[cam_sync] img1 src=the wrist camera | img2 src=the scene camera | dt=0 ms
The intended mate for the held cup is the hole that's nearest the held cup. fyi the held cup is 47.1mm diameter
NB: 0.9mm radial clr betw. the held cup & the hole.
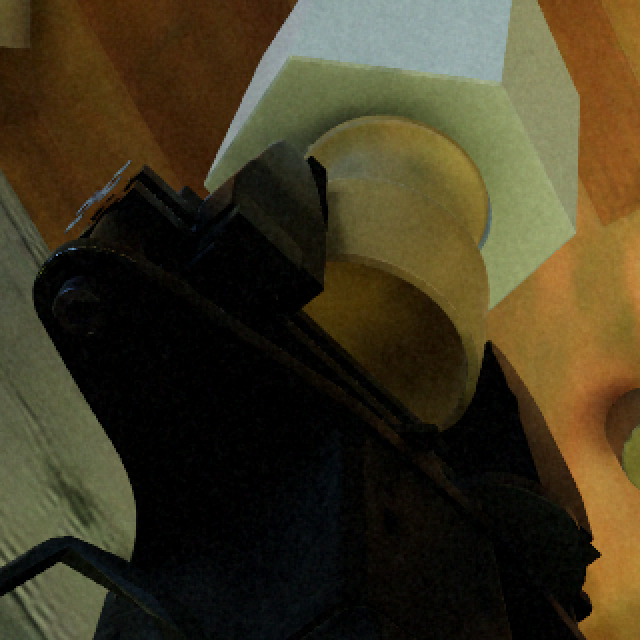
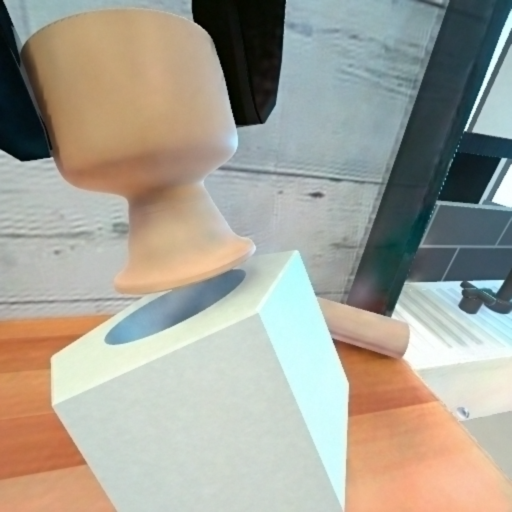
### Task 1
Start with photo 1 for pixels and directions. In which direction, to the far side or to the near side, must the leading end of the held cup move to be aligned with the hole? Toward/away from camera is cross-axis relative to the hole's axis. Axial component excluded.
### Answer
Far side
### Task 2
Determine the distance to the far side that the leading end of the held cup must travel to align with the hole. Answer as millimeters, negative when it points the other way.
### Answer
11.5
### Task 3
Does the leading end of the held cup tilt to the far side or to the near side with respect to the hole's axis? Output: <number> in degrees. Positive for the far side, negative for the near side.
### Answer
10
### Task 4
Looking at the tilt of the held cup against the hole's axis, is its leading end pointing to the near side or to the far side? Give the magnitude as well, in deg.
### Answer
10° to the far side
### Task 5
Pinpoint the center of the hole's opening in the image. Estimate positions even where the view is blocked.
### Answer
(388, 210)
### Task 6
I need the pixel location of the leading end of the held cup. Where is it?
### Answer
(391, 203)
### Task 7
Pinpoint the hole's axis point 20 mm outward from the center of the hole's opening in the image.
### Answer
(374, 268)
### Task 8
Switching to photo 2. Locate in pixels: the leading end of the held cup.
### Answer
(188, 265)
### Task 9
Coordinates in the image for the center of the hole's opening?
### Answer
(179, 300)
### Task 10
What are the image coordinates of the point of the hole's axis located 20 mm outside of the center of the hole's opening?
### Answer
(153, 246)
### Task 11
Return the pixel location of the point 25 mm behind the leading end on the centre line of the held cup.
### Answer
(164, 183)
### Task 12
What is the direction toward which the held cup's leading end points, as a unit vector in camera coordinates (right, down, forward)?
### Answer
[0.22, 0.94, 0.25]
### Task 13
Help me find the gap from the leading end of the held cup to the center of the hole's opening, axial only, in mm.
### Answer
10.6
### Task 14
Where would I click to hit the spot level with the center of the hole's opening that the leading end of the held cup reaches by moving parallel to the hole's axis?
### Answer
(202, 295)
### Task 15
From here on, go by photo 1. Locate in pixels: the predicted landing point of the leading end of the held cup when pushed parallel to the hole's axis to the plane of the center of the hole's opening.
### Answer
(398, 173)
